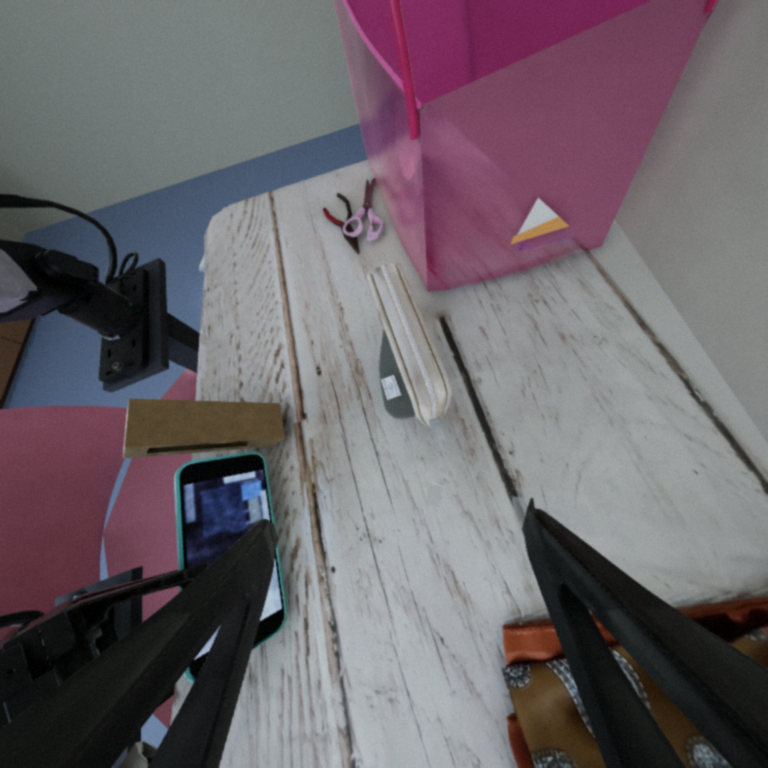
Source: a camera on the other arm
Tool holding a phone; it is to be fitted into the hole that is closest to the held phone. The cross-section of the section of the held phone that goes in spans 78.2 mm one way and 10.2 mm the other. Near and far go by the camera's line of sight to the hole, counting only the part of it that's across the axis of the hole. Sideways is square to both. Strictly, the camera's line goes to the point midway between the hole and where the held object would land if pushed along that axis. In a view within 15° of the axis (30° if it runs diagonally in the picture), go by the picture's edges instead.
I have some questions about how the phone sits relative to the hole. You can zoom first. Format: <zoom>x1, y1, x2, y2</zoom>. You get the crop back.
<zoom>100, 350, 330, 580</zoom>
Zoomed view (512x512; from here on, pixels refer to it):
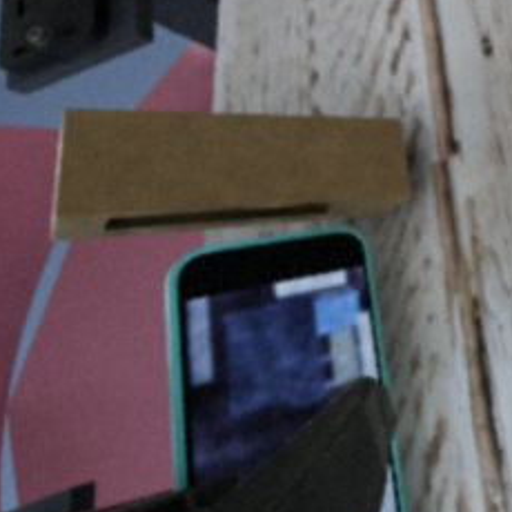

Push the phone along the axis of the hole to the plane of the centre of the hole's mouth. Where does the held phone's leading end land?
x=273, y=213

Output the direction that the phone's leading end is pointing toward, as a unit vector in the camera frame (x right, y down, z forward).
[-0.27, -0.92, 0.29]

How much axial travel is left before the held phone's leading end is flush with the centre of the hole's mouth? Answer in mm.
11.0 mm

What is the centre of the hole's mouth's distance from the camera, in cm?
32.1 cm

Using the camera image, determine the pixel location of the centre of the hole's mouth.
x=232, y=215

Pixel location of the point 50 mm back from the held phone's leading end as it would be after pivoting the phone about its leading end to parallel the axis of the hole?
x=280, y=356

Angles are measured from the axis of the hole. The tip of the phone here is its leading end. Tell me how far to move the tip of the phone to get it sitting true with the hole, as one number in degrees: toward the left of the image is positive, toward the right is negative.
-2°

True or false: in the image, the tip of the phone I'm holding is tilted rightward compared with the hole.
False

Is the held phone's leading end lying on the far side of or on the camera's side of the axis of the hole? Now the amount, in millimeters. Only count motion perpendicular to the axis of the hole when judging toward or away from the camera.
Can't tell exactly from this view: somewhere between 3.0 mm to the camera's side and 11.0 mm to the far side. I'd look again from closer, or from another side.

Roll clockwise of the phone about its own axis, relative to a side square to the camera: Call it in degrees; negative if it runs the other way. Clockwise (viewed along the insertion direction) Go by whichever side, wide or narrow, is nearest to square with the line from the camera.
+16

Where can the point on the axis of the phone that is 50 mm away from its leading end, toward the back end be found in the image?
x=285, y=355

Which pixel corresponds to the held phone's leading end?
x=274, y=237

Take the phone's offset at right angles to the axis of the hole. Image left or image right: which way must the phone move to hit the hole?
Image left

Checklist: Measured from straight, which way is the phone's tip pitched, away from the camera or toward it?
The tip is pitched 5° toward the camera.

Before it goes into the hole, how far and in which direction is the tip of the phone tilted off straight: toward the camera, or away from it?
5° toward the camera

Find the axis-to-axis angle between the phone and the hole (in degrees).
5°
